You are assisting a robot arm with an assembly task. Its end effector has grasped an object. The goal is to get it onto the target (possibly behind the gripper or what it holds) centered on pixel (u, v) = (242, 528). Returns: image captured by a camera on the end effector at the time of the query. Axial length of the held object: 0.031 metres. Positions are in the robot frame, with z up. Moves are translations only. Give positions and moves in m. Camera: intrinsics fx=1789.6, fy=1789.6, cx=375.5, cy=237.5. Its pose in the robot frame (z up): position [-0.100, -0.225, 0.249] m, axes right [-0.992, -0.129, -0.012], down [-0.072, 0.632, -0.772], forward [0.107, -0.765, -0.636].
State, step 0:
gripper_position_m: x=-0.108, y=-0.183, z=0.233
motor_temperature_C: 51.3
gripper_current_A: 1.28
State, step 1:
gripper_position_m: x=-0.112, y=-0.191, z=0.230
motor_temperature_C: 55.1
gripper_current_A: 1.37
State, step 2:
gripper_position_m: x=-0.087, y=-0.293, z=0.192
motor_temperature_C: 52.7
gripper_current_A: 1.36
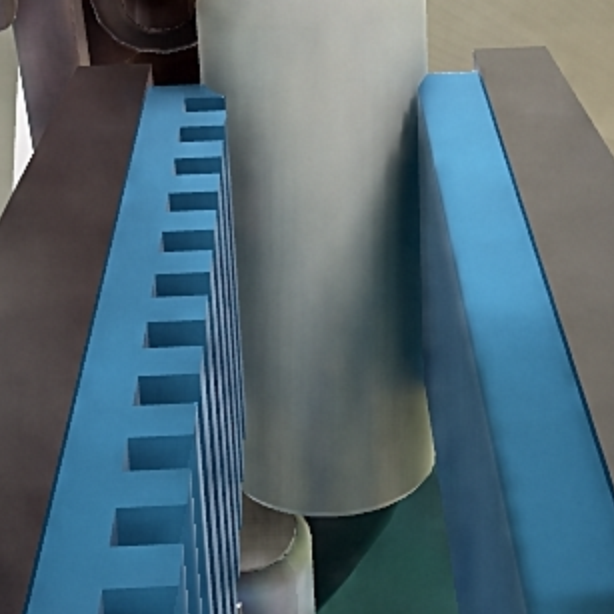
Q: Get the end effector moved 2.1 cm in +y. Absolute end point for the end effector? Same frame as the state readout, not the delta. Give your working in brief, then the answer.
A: Now at x=-0.087, y=-0.293, z=0.192
Move by x=0.000, y=0.021, z=0.000
x: -0.087 + 0.000 = -0.087
y: -0.293 + 0.021 = -0.272
z: 0.192 + 0.000 = 0.192
Final answer: x=-0.087, y=-0.272, z=0.192
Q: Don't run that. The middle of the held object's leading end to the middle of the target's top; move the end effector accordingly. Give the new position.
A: x=-0.082, y=-0.292, z=0.188
